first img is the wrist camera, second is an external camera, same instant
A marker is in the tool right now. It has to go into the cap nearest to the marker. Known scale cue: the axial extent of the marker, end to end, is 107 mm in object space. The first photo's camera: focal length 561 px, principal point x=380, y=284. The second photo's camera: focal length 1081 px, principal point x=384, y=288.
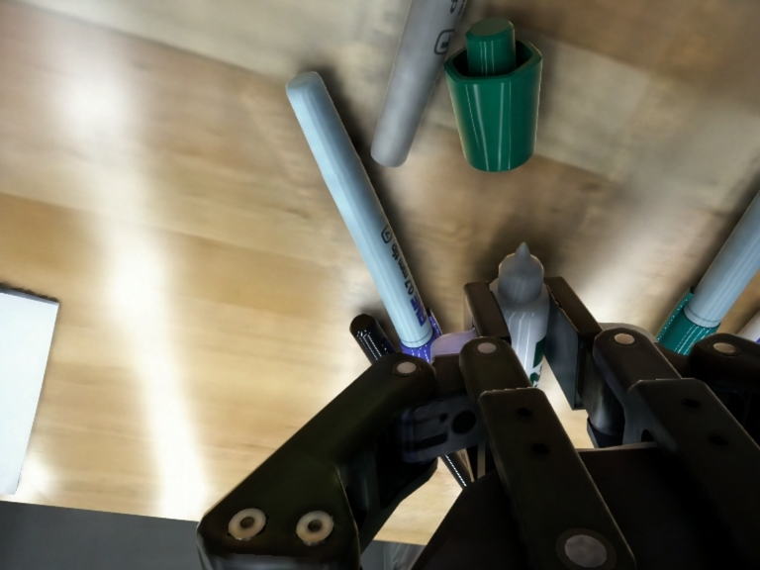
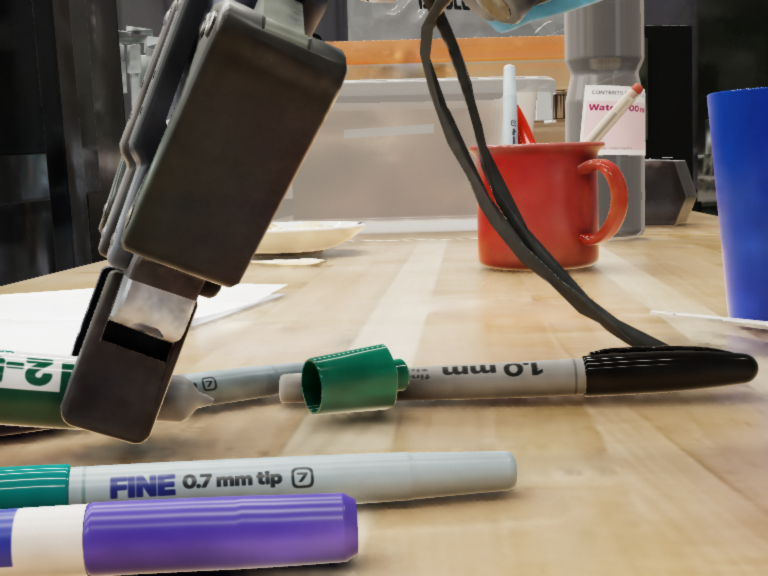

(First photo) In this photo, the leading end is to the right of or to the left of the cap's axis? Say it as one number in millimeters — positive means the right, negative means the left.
4.7
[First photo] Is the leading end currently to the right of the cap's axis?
yes
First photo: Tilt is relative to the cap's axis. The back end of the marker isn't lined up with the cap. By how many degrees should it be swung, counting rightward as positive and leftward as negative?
+7°
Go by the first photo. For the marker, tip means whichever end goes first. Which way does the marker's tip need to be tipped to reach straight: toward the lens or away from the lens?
Toward the lens, by 11°.
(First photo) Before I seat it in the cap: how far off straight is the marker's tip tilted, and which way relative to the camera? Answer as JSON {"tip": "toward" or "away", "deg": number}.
{"tip": "away", "deg": 11}
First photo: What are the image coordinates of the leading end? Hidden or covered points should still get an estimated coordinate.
x=523, y=243
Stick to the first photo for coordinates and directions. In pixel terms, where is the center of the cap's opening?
x=499, y=151
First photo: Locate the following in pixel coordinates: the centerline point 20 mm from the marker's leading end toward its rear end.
x=517, y=303
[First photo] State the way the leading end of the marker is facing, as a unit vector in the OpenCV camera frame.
[-0.06, -0.81, -0.59]
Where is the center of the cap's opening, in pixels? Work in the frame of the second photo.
x=311, y=386
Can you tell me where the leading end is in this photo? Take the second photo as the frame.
x=213, y=401
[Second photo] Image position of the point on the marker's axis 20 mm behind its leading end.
x=134, y=394
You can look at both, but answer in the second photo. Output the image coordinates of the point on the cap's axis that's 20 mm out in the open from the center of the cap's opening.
x=241, y=394
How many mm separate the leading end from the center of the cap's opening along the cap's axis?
29.1 mm
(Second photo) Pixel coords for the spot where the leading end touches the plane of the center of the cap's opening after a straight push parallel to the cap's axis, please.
x=318, y=389
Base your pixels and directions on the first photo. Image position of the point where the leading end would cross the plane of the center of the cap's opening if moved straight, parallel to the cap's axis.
x=520, y=147
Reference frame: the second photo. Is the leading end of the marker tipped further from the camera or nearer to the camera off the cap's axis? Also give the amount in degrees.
nearer, 6°
